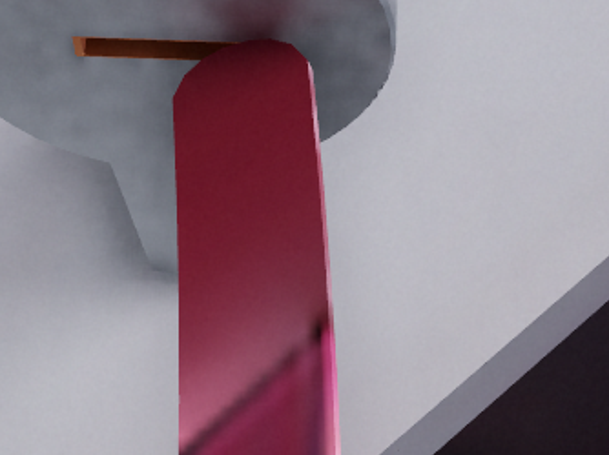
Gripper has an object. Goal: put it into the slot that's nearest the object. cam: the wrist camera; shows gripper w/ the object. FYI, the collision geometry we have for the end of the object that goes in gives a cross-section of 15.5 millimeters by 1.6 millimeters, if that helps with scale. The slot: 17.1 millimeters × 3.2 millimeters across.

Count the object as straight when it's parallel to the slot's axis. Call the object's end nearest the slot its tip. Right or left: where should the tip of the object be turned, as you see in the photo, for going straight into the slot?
right

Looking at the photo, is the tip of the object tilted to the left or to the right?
To the left.

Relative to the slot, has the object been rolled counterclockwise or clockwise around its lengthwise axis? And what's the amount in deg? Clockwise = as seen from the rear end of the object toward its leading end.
Counterclockwise, 19°

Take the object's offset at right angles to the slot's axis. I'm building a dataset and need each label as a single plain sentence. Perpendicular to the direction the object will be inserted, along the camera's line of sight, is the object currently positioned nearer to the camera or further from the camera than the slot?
It is positioned nearer to the camera.

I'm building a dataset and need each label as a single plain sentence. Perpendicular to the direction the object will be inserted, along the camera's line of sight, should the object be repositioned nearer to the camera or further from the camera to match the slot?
It should be repositioned further from the camera.

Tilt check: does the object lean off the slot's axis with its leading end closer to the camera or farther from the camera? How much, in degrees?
Farther, 1°

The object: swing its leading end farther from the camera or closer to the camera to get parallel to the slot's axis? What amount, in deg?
Closer, 1°

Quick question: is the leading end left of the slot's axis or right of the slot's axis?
Right

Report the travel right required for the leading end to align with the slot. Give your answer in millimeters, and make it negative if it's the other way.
-8.9

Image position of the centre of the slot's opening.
(160, 49)

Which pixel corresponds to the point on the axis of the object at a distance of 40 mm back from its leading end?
(244, 393)

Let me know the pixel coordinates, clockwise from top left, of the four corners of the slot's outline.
(80, 37), (239, 43), (240, 61), (83, 55)

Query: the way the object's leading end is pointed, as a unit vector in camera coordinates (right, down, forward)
[0.01, -0.90, 0.44]

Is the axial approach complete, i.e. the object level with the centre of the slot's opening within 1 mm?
Yes

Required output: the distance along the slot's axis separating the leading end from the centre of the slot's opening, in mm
0.3 mm

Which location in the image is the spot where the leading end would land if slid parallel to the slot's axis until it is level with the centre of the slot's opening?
(244, 43)
